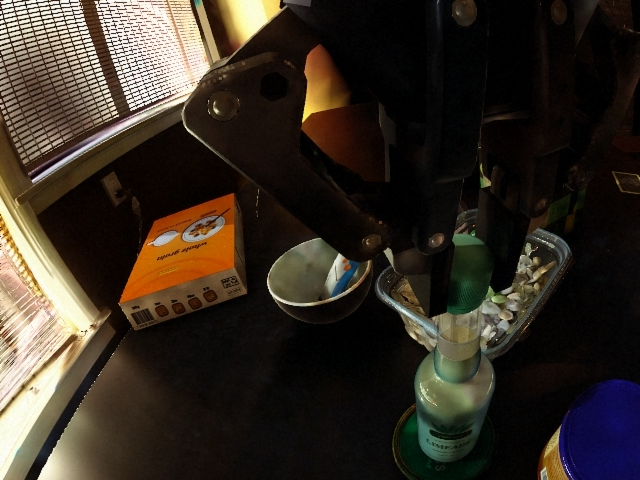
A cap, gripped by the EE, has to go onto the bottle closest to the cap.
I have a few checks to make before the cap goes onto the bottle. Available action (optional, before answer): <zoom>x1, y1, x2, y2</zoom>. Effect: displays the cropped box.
<zoom>400, 230, 530, 360</zoom>
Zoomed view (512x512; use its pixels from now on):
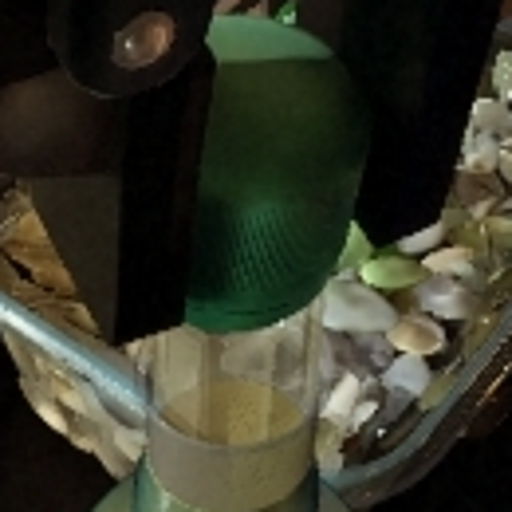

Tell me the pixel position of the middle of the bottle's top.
(238, 278)

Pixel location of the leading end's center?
(225, 234)

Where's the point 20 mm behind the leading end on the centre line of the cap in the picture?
(246, 107)

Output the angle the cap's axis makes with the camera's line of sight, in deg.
37°

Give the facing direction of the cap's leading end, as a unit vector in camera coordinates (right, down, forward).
[0.21, 0.71, 0.67]

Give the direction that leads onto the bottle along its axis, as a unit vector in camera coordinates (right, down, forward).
[0.25, 0.81, 0.52]

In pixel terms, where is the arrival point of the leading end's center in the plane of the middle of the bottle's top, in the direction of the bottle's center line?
(224, 282)

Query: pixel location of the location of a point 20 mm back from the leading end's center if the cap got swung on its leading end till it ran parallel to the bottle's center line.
(225, 84)

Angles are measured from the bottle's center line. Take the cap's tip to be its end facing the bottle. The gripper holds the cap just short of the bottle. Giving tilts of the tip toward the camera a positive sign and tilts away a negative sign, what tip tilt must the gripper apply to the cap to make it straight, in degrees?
+9°
